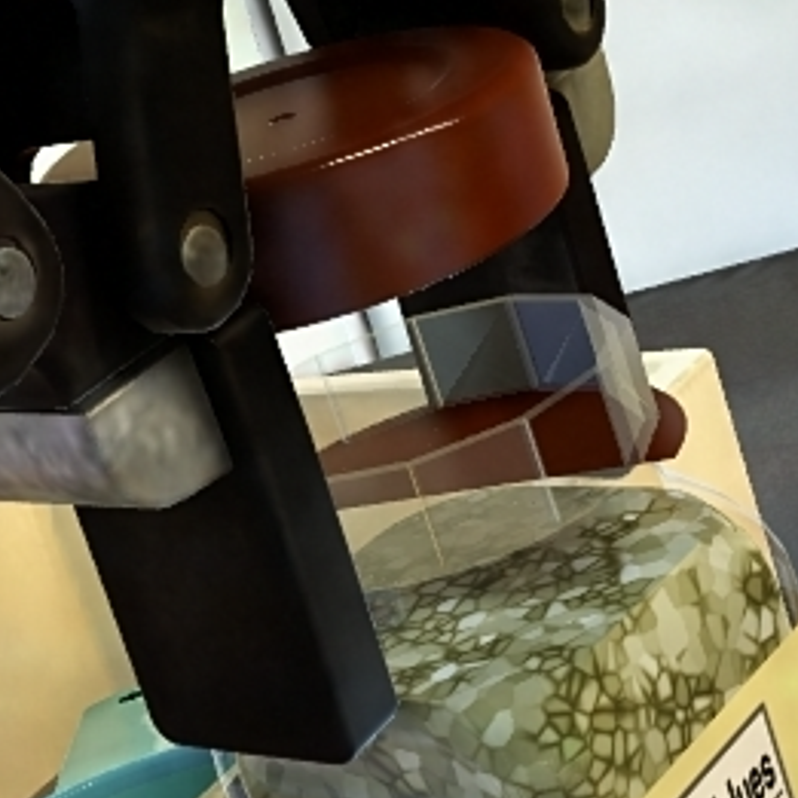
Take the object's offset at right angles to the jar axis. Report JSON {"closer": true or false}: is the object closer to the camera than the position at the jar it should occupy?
{"closer": false}

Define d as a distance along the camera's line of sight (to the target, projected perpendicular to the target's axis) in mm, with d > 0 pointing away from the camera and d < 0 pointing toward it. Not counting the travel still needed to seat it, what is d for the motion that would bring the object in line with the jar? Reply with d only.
-2.7

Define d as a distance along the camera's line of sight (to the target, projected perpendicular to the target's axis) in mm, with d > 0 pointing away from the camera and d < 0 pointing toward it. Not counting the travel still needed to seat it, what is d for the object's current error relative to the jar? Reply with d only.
2.7

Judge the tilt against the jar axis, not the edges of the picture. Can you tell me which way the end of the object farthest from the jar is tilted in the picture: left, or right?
Right

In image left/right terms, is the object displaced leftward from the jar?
Yes

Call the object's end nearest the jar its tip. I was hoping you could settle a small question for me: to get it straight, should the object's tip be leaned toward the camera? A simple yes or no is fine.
Yes
